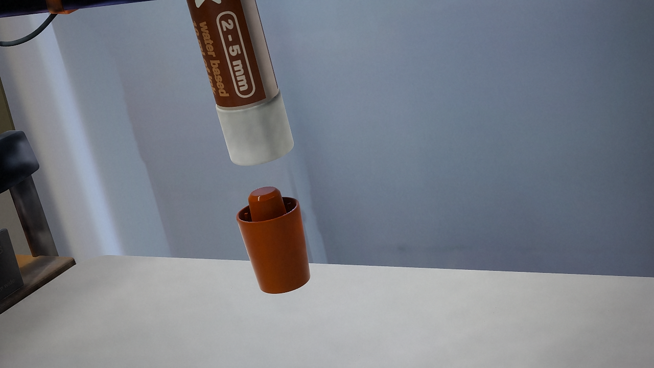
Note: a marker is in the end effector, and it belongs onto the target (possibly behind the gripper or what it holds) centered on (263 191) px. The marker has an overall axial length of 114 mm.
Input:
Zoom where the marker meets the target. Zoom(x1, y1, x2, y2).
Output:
zoom(140, 10, 350, 220)
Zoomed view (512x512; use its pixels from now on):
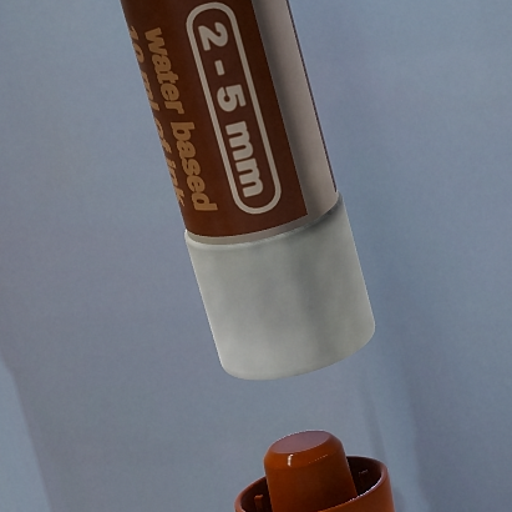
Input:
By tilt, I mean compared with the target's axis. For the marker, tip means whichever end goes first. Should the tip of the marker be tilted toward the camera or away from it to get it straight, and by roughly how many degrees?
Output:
Toward the camera, 5°
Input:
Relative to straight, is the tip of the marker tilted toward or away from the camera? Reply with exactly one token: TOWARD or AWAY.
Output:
AWAY
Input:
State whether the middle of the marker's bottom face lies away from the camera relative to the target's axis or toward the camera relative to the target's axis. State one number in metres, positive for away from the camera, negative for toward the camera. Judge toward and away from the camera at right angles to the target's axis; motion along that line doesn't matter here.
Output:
0.0028
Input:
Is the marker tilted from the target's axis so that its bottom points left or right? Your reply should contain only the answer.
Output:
right
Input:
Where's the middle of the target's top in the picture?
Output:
(300, 441)
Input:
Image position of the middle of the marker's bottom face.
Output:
(298, 346)
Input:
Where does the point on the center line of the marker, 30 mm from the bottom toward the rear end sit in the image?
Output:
(230, 94)
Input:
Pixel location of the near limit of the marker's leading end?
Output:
(306, 374)
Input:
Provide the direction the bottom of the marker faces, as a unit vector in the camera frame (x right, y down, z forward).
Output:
[0.22, 0.89, 0.41]
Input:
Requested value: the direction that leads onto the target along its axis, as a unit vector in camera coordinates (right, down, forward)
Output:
[0.20, 0.92, 0.33]
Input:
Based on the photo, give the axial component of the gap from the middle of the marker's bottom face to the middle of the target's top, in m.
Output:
0.0102 m
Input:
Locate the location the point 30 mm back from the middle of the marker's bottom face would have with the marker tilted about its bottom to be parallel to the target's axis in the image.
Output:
(236, 87)
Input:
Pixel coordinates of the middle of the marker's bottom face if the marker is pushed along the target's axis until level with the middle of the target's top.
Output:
(318, 429)
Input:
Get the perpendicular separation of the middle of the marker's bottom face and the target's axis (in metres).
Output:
0.0037 m
